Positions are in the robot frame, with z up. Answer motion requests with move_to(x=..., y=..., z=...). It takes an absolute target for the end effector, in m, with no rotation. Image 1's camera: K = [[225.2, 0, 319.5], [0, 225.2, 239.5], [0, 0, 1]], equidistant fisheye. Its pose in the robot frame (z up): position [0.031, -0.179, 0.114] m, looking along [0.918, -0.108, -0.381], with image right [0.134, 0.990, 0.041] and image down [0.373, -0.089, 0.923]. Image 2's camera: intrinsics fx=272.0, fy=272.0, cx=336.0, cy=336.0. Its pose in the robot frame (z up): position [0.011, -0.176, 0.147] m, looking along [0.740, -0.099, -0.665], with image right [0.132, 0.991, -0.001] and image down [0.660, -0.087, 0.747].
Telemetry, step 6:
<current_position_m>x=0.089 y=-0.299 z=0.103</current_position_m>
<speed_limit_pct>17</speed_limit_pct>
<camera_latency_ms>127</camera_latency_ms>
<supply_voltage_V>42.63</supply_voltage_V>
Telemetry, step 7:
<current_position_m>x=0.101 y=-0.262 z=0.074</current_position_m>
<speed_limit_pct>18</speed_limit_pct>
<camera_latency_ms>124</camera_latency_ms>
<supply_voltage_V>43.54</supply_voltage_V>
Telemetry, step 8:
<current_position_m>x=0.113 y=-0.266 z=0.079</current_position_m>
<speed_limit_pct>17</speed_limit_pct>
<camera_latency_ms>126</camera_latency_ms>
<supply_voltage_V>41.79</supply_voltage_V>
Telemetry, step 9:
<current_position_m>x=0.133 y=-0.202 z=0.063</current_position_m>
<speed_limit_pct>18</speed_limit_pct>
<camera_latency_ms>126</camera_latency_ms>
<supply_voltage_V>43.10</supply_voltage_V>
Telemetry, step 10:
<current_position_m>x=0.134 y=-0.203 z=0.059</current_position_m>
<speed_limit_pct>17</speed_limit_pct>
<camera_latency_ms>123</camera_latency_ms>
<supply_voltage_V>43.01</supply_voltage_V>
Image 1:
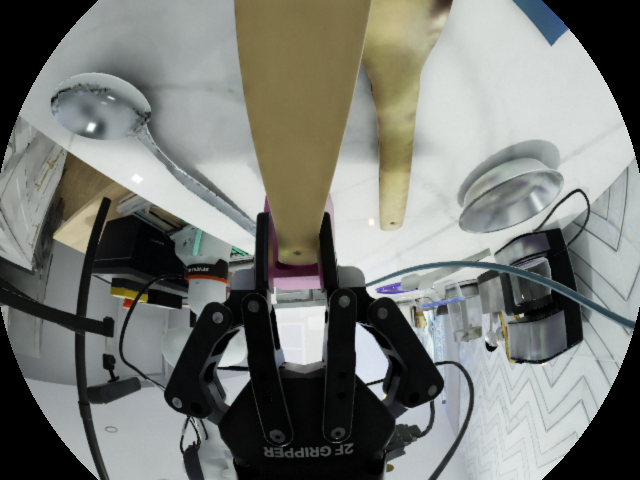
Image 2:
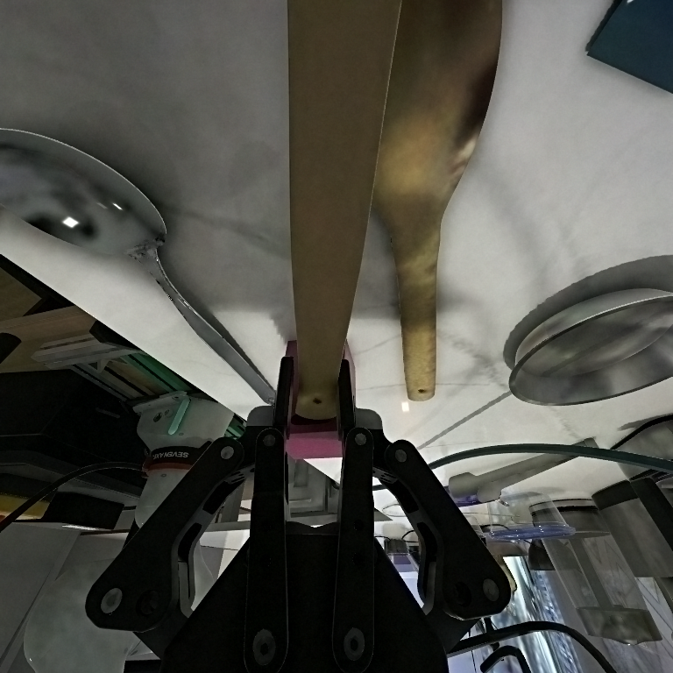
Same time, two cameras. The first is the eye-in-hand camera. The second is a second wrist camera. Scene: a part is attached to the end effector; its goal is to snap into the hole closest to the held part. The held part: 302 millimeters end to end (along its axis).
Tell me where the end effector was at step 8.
x=0.113 y=-0.266 z=0.079

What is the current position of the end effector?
x=0.134 y=-0.203 z=0.059

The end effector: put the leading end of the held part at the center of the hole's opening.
move_to(x=0.137, y=-0.207, z=0.059)
